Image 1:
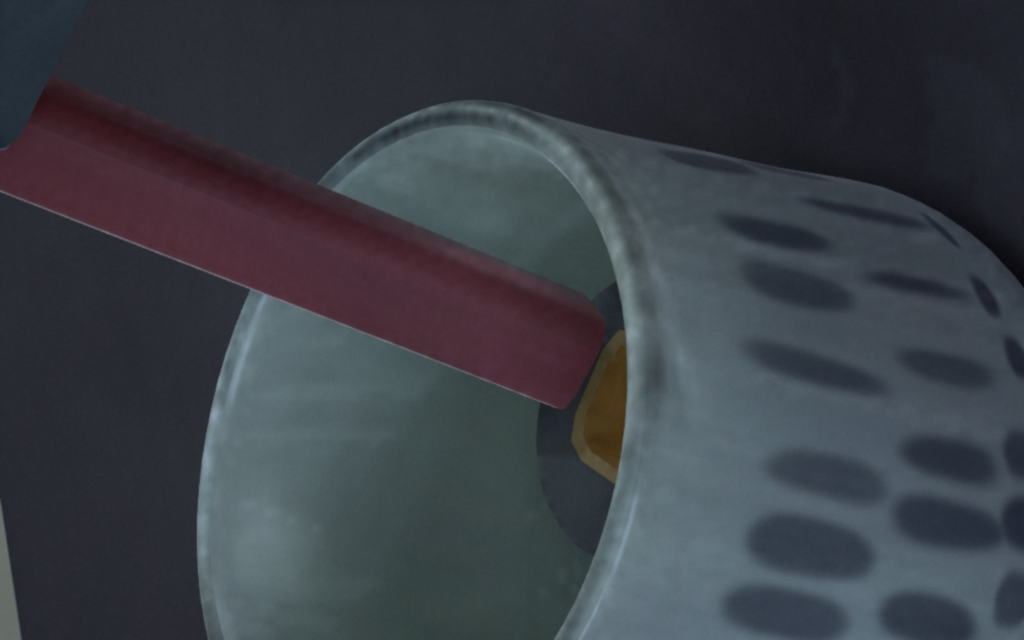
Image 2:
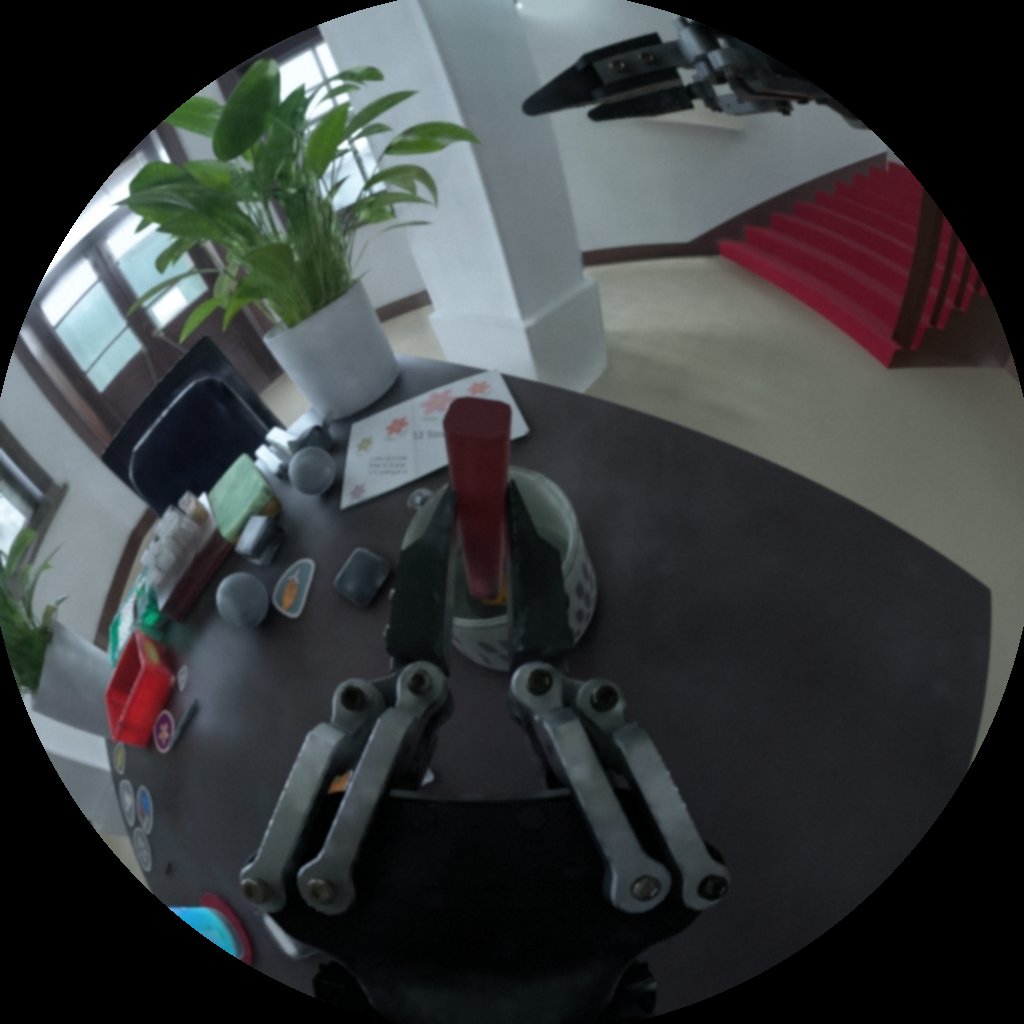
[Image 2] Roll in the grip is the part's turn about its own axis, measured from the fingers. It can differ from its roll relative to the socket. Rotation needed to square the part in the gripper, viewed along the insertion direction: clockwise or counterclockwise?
Counterclockwise
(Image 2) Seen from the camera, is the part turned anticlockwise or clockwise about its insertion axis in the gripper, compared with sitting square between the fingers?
Clockwise
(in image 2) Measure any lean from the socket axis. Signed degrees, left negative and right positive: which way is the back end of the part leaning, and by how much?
+16°
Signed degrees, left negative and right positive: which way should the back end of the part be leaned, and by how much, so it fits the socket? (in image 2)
-16°
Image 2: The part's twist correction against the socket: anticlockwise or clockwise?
The twist correction is anticlockwise.
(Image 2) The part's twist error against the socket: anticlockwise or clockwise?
The twist error is clockwise.
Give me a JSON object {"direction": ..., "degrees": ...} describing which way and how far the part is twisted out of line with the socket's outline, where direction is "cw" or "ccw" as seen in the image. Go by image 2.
{"direction": "cw", "degrees": 7}
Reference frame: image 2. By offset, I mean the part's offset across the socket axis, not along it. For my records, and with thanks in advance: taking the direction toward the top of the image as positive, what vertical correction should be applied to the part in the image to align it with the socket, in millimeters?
+6.7 mm
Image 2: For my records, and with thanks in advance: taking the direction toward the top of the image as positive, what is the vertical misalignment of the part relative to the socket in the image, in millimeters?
-6.7 mm
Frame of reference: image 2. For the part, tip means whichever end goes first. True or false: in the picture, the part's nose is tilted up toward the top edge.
True
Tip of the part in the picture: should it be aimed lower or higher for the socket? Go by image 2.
lower
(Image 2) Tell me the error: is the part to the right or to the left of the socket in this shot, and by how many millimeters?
To the left, 3.4 millimeters
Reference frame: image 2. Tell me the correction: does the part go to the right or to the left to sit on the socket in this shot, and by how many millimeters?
To the right, 3.4 millimeters
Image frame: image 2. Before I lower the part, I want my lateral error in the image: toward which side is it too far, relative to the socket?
The left.
